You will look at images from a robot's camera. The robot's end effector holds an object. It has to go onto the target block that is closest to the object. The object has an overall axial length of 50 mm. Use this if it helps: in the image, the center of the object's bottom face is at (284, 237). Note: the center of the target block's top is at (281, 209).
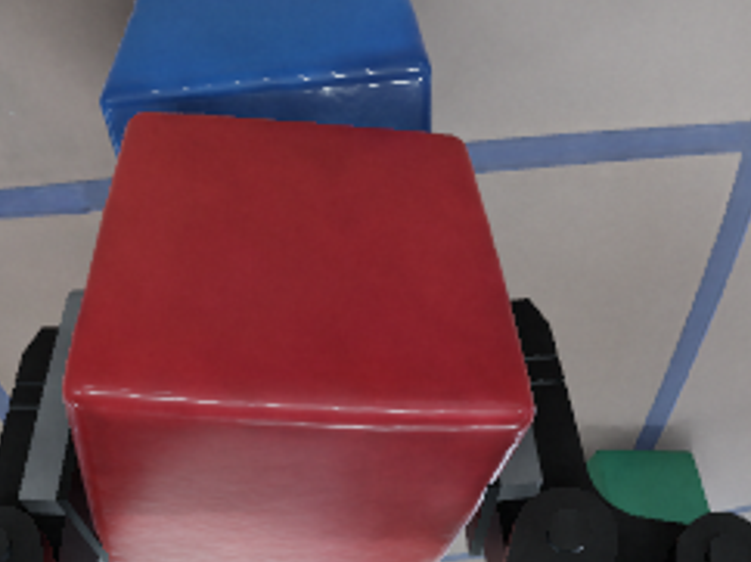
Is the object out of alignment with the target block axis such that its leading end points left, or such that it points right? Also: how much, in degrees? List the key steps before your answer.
Leading end at (284, 237)
30 mm back along its center line: (284, 390)
If it were straight, that would be at (283, 390)
The difference has a component of 0.9 px right
At about 7.35 px/mm, that's 0.9 / 7.35 = 0.1 mm
Its tail end leans asin(0.1 / 30) = 0° that way
Final answer: 0 deg

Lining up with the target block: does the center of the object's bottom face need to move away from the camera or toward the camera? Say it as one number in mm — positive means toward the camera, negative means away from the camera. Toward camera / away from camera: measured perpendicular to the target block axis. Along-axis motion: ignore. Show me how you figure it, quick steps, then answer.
Leading end at (284, 237), target block at (281, 209)
Gap along the axis ≈ 2.2 mm
Pushed straight on, it lands at (284, 228)
Its miss has a component of 18.5 px away from the camera
Scale that way ≈ 4.52 px/mm
Offset = 18.5 / 4.52 = 4.1 mm
Final answer: 4.1

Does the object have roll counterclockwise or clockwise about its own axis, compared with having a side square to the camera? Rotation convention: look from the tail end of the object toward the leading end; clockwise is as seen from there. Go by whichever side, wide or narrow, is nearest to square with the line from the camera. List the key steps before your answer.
Across its leading end, its midline runs from (136, 227) to (430, 247)
Square to the camera, that would run from (137, 237) to (432, 237)
So it's rolled about 5° clockwise
Final answer: clockwise

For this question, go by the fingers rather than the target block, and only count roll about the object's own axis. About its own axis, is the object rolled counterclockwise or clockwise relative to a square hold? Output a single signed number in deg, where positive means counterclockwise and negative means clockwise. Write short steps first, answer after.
Across its leading end, its midline runs from (136, 227) to (430, 247)
Square in the fingers, that would run from (139, 247) to (433, 226)
So it's rolled about 11° clockwise
Final answer: -11

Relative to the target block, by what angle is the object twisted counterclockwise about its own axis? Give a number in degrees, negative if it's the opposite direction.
-12

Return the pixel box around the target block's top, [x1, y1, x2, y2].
[95, 65, 431, 317]

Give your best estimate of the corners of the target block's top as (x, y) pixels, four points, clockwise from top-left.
(95, 100), (431, 65), (430, 297), (167, 317)

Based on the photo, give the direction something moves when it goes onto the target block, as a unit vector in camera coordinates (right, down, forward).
[0.02, -0.67, 0.75]

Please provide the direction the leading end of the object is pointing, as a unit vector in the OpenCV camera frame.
[0.02, -0.66, 0.75]

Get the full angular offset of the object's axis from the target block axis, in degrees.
0 deg
